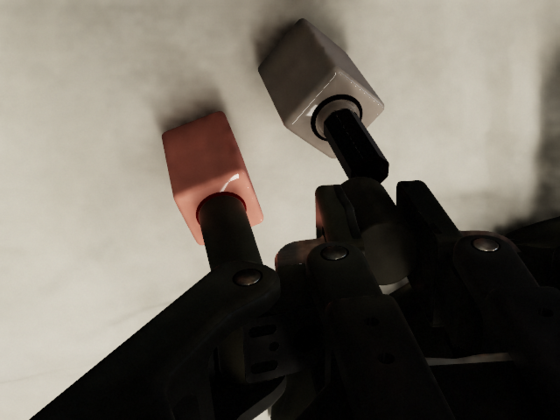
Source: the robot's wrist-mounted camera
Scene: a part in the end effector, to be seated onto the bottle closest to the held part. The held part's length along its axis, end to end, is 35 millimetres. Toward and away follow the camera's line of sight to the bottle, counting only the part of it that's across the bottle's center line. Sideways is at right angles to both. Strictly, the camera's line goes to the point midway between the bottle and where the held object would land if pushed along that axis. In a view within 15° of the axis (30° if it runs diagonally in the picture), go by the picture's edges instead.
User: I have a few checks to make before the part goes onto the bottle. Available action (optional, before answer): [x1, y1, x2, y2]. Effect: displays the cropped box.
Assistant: [230, 150, 470, 390]
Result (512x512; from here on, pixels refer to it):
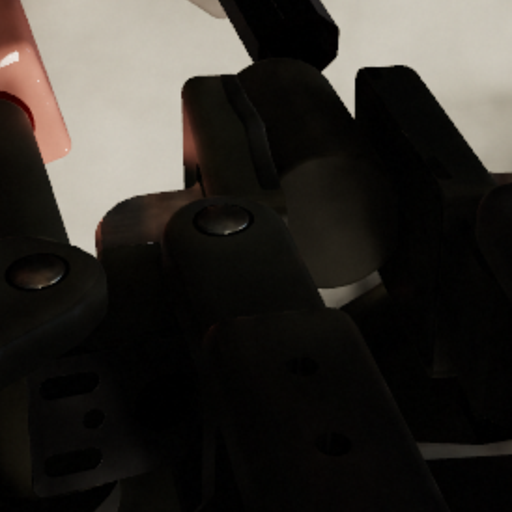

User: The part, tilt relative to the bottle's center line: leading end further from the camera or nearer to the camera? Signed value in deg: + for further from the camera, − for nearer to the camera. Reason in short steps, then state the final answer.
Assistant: If it were straight, the part would be seen about 44° from end-on
It's seen about 22° from end-on
Its rear end leans 44 - 22 = 22° nearer to the camera, so its leading end points further from the camera
Answer: 22

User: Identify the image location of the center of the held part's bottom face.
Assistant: (276, 116)

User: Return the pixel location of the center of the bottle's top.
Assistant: (298, 50)

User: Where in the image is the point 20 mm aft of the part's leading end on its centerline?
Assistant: (305, 173)

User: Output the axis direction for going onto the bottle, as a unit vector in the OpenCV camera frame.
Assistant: [-0.24, -0.61, 0.75]

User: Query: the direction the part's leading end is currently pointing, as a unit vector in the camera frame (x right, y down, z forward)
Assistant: [-0.06, -0.35, 0.94]

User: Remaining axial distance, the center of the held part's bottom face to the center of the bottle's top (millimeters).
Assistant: 11.7 mm

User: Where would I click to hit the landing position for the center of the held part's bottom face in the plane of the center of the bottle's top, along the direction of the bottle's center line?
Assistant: (248, 66)

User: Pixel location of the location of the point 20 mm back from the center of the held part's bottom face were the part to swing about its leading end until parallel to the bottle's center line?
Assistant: (330, 214)

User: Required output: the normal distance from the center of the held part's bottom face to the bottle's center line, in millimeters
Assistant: 7.5 mm
